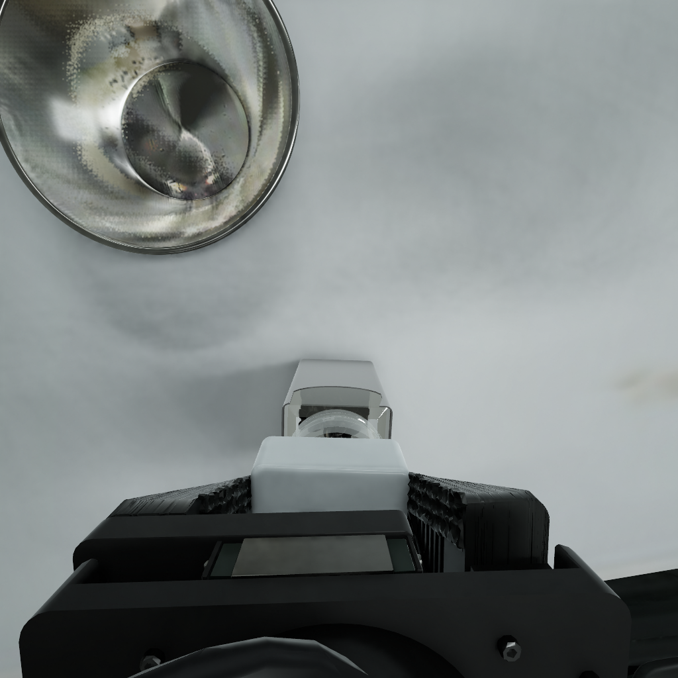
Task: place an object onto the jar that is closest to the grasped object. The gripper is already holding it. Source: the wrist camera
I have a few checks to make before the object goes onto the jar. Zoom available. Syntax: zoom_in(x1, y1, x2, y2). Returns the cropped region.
zoom_in(240, 390, 440, 590)
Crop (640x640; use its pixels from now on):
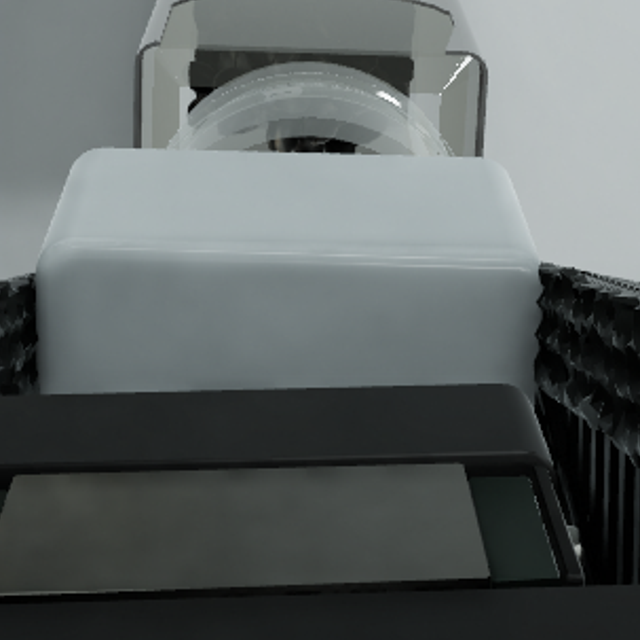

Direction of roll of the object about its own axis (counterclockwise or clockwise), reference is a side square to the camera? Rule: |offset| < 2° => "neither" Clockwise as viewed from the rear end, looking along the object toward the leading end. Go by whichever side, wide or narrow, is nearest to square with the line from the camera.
neither

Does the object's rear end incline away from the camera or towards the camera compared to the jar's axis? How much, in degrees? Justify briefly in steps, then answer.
Leading end at (285, 349)
10 mm back along its center line: (285, 397)
If it were straight, that would be at (284, 395)
The difference has a component of 2.0 px away from the camera
At about 6.9 px/mm, that's 2.0 / 6.9 = 0.3 mm
Its rear end leans asin(0.3 / 10) = 2° that way, so its leading end points towards the camera
Final answer: away, 2°

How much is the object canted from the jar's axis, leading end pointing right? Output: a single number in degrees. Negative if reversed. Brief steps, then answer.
Leading end at (285, 349)
10 mm back along its center line: (285, 397)
If it were straight, that would be at (284, 395)
The difference has a component of 0.8 px right
At about 7.64 px/mm, that's 0.8 / 7.64 = 0.1 mm
Its rear end leans asin(0.1 / 10) = 1° that way, so its leading end points left
Final answer: -1

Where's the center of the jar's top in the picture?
(306, 277)

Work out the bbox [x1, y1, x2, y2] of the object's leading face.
[69, 145, 513, 537]

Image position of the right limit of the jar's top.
(477, 278)

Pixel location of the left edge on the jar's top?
(135, 276)

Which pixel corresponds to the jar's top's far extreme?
(304, 431)

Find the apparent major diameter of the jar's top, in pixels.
339 px

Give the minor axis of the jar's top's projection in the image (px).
306 px

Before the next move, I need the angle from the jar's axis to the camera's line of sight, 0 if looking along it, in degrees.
30°

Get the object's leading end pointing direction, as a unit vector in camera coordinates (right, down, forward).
[-0.02, -0.21, 0.98]

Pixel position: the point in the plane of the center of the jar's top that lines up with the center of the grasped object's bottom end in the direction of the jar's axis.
(287, 282)

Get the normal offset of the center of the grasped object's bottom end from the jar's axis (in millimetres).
3.0 mm
